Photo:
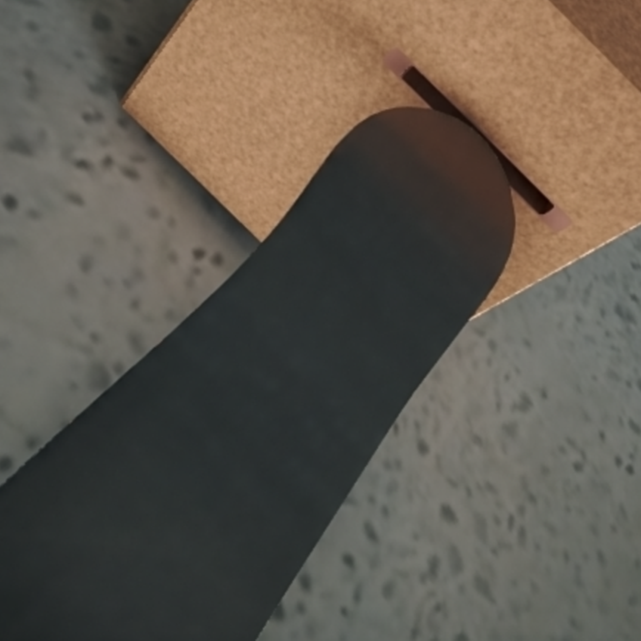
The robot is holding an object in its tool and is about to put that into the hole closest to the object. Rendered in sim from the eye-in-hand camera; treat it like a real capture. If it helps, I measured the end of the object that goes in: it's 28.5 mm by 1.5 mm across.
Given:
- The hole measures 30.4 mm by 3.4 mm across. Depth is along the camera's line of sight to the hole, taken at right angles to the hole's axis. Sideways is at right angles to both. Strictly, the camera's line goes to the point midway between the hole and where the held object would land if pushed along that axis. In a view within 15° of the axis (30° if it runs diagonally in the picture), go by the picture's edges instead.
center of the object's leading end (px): (478, 137)
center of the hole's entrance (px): (477, 140)
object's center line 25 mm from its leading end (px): (398, 241)
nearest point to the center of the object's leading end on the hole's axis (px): (469, 151)
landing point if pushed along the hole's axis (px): (486, 126)
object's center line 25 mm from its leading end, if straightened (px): (406, 239)
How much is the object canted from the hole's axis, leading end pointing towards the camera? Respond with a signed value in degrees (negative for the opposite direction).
+3
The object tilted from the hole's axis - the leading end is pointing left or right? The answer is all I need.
right
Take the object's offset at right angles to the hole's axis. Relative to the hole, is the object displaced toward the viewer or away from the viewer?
Toward the viewer
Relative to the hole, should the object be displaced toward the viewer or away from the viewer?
Away from the viewer
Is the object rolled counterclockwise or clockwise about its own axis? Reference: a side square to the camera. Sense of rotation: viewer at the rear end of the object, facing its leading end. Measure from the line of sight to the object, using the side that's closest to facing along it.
clockwise
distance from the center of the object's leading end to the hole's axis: 3.2 mm
